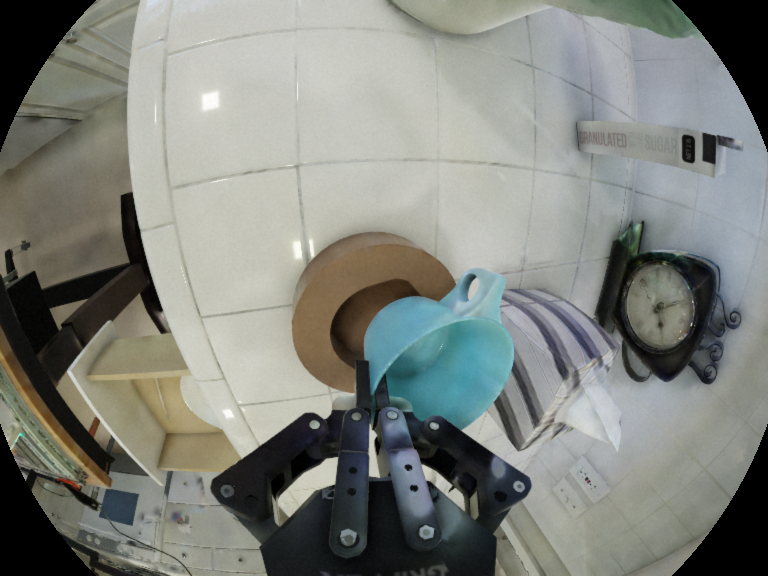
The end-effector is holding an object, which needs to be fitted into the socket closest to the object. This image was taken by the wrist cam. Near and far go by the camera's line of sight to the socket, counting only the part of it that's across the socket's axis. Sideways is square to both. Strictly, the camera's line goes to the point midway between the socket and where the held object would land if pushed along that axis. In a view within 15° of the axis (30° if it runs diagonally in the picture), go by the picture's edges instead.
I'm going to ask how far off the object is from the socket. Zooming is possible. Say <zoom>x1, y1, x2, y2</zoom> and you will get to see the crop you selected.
<zoom>290, 160, 540, 410</zoom>
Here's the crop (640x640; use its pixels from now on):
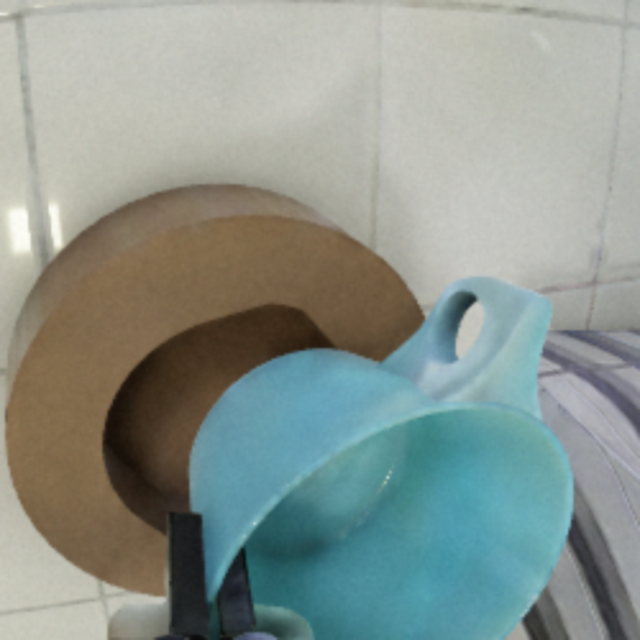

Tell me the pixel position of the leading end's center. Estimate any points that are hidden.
(297, 451)

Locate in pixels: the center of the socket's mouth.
(236, 437)

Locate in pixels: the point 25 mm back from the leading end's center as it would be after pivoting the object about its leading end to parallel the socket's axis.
(328, 502)

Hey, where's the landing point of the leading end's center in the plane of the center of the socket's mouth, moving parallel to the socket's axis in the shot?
(282, 427)

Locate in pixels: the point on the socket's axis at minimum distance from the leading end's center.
(249, 462)

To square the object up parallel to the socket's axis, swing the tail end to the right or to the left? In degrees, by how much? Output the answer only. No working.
4.1 deg left

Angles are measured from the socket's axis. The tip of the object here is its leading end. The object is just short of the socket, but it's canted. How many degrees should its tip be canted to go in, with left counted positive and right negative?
-4.1°

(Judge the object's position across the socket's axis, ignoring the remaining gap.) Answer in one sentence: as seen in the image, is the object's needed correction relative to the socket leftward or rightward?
Its needed correction is leftward.

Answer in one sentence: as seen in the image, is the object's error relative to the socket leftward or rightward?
Its error is rightward.
